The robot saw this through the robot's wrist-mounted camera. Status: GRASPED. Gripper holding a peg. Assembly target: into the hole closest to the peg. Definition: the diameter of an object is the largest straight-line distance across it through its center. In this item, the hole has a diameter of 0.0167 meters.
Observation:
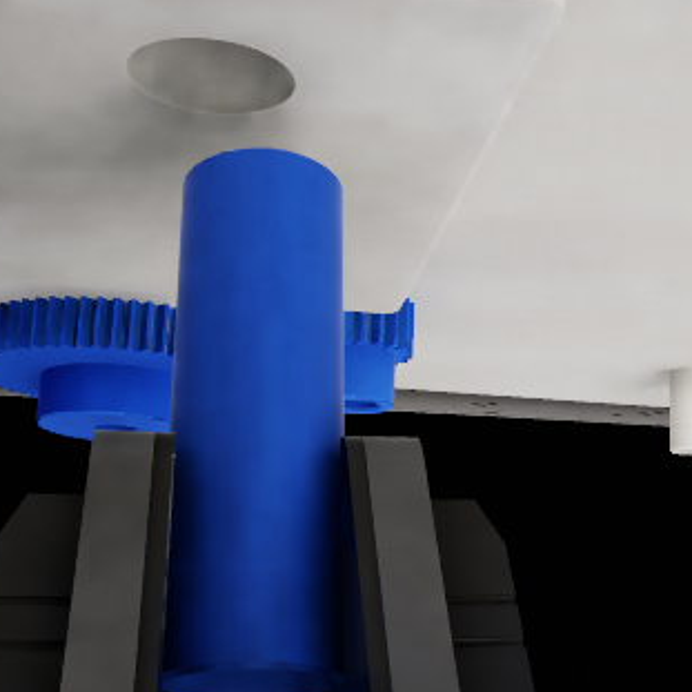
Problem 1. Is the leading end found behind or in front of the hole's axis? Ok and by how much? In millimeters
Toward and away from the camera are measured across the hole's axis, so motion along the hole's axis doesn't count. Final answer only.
1.7 mm in front
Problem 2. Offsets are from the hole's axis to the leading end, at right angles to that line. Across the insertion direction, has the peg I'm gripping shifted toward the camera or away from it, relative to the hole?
It has shifted toward the camera.
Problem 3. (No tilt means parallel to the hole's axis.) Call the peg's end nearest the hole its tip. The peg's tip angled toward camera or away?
away
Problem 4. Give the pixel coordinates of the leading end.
[263, 188]
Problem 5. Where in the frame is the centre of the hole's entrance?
[211, 79]
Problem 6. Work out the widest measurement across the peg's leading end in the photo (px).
160
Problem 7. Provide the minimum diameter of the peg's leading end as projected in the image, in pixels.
84
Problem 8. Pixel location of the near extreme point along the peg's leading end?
[268, 144]
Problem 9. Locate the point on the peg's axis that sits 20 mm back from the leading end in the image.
[259, 372]
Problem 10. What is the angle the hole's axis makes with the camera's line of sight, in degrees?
65
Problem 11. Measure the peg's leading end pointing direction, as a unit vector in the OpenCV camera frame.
[-0.04, -0.91, 0.41]
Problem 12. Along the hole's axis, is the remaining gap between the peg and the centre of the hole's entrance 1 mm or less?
no
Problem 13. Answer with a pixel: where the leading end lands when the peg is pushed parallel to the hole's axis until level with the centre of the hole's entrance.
[271, 78]
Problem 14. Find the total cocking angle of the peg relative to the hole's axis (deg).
11
